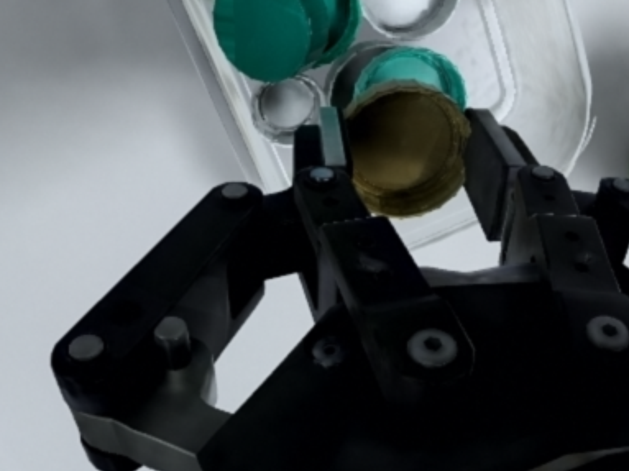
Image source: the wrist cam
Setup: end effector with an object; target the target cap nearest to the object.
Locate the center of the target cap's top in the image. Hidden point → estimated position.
(414, 107)
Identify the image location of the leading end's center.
(399, 141)
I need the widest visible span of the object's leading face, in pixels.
133 px
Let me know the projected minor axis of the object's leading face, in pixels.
121 px
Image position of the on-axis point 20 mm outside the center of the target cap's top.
(433, 124)
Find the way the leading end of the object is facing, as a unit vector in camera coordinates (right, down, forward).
[0.03, -0.37, 0.93]
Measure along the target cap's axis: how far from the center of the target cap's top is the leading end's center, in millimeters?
29.8 mm
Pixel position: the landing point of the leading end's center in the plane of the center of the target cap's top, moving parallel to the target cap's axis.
(374, 112)
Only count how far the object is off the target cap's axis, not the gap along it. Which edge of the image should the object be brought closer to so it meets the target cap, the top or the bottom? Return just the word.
top
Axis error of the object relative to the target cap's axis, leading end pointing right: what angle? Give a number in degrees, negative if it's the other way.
7
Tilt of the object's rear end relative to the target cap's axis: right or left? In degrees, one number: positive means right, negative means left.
-7
